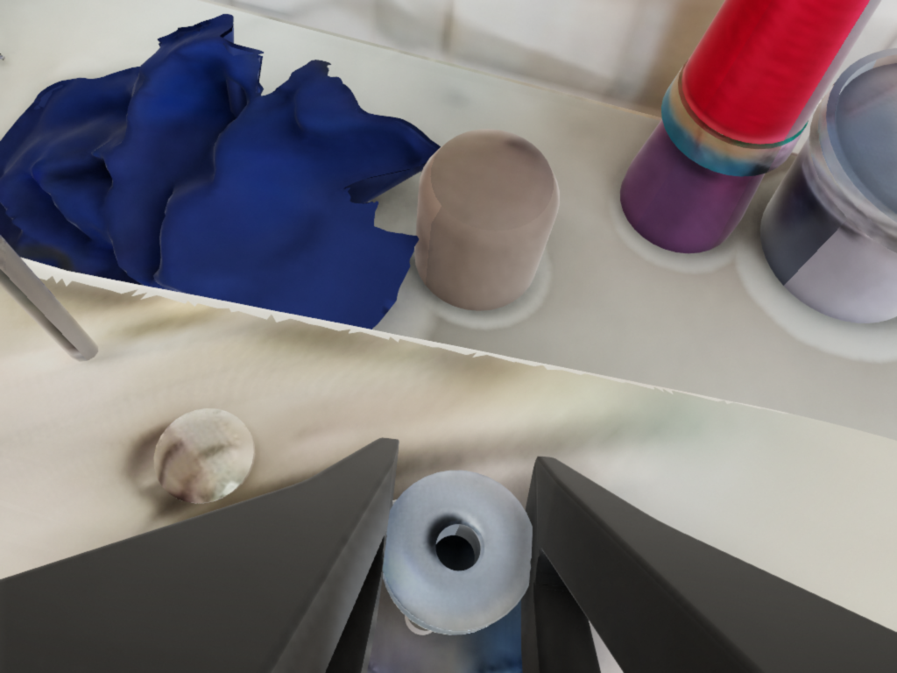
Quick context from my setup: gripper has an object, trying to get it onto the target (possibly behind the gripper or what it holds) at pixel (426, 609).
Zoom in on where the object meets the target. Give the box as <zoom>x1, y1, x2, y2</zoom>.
<zoom>320, 390, 570, 640</zoom>
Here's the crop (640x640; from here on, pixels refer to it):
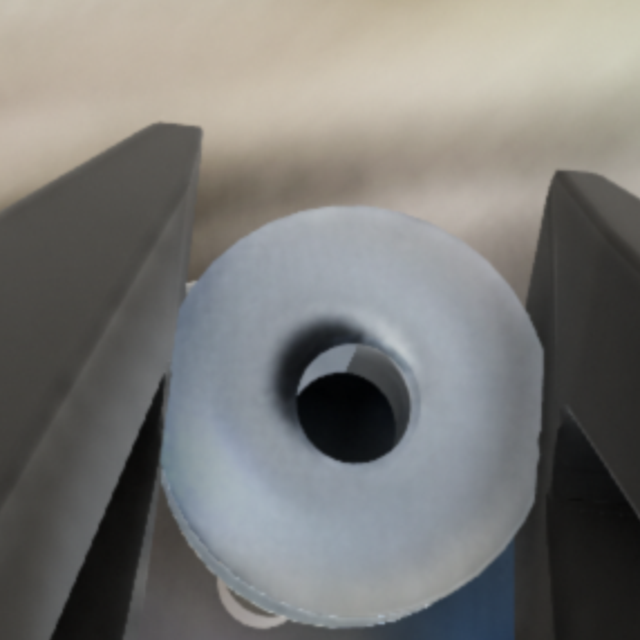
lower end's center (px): [341, 427]
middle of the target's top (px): [271, 563]
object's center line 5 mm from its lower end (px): [349, 413]
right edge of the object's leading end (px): [526, 429]
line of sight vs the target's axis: 5.1 degrees
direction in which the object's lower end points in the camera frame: [-0.07, 0.42, 0.90]
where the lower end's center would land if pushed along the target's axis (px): [338, 433]
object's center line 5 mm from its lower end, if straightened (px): [349, 414]
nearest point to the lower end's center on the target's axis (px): [273, 559]

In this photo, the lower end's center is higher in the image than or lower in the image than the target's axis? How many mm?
higher, 7.0 mm

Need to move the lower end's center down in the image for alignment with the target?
yes

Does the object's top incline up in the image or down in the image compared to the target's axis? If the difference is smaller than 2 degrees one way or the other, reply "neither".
neither

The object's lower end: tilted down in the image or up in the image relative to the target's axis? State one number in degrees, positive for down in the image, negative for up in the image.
0.5
